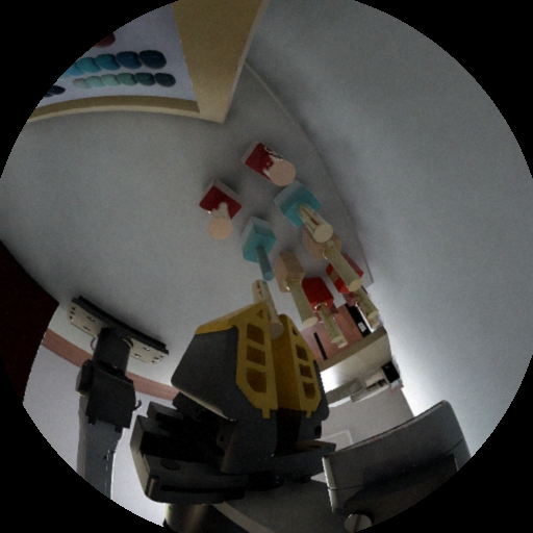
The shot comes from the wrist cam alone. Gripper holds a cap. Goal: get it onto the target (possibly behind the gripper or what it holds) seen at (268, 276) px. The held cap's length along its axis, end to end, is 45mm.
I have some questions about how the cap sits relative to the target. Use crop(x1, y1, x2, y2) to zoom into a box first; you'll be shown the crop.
crop(210, 230, 320, 340)
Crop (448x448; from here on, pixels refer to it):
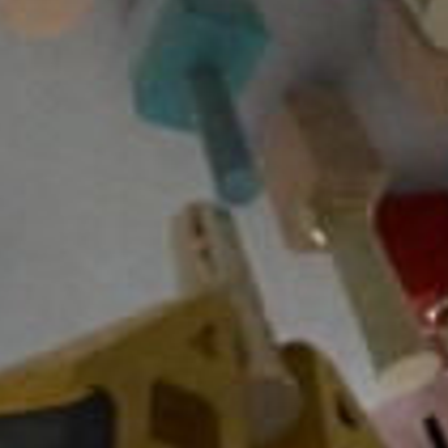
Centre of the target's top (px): (239, 188)
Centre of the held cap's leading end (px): (201, 229)
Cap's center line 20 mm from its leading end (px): (220, 299)
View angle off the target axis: 43 degrees
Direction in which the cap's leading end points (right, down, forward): [-0.18, -0.49, 0.85]
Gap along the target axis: 5.6 mm
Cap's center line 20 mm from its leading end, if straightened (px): (222, 311)
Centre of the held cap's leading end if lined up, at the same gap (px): (246, 208)
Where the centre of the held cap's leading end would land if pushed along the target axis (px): (196, 208)
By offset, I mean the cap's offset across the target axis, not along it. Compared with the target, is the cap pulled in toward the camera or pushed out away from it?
Pushed out
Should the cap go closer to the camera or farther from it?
Closer
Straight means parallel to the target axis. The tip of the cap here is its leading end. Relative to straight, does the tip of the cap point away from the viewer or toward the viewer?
away
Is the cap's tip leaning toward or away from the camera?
It's leaning away from the camera.
